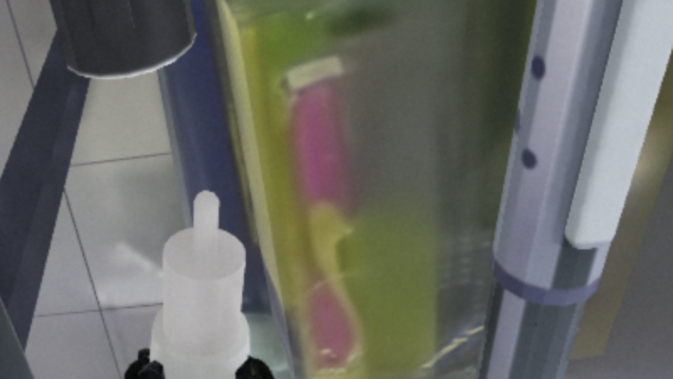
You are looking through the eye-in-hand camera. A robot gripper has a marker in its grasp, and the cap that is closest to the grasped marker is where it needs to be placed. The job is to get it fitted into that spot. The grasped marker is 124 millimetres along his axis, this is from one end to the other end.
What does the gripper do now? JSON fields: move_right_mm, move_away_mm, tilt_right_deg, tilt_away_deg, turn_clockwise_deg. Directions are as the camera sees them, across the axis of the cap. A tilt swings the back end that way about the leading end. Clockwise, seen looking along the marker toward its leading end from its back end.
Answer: {"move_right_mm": -3.7, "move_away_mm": 3.4, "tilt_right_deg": 10, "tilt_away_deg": 0, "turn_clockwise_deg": 0}
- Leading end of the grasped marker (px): x=206, y=192
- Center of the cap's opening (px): x=131, y=49
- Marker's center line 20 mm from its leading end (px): x=200, y=354
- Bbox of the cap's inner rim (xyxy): [76, 26, 185, 76]
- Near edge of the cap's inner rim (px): x=134, y=73
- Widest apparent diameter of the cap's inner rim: 111 px
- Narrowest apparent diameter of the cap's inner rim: 45 px
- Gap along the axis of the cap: 0.013 m
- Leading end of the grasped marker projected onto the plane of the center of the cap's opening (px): x=182, y=57
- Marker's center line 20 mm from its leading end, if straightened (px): x=235, y=350
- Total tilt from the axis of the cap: 10°
